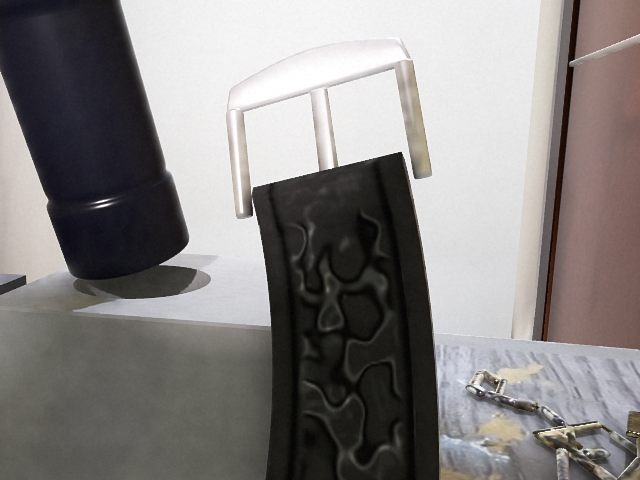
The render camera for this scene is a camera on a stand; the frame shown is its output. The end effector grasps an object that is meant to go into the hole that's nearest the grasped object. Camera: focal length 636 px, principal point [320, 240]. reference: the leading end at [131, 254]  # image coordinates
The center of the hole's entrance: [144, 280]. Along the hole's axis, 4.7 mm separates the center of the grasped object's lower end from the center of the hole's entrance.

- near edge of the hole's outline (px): [145, 298]
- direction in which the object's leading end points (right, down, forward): [0.18, 0.91, 0.37]
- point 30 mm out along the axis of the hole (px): [140, 144]
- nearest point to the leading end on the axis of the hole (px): [143, 259]
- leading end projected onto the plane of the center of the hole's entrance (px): [131, 274]
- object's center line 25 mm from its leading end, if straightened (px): [127, 144]

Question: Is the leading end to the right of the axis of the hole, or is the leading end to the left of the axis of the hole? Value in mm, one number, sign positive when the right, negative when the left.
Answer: -2.6

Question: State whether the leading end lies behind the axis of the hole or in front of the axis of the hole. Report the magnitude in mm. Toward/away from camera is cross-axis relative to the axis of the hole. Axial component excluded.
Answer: 6.3 mm behind

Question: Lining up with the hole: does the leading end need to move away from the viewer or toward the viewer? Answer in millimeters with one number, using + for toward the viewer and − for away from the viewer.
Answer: 6.3

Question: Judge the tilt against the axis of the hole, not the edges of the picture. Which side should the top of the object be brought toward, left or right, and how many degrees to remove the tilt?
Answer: Right, 14°

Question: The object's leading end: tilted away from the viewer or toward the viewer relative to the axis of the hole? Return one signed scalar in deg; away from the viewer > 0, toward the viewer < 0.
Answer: 7

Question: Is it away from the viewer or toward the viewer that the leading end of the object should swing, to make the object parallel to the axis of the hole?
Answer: toward
